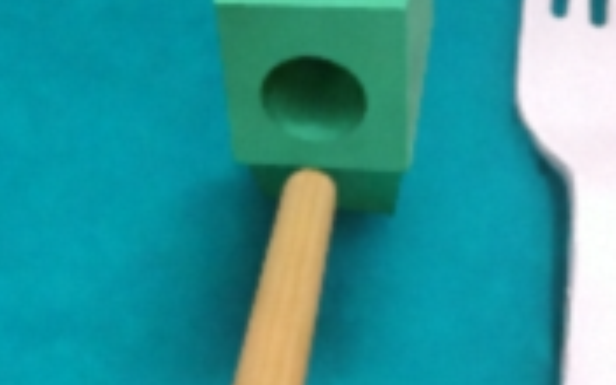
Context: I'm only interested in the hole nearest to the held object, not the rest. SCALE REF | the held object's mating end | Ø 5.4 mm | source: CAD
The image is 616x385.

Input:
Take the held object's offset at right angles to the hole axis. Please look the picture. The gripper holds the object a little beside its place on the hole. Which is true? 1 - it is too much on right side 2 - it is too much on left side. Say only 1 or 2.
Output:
1

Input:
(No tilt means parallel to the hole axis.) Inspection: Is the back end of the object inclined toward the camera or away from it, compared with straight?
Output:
The back end is inclined 2° toward the camera.

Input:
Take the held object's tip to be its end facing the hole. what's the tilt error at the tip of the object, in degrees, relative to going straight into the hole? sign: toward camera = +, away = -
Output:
-2°
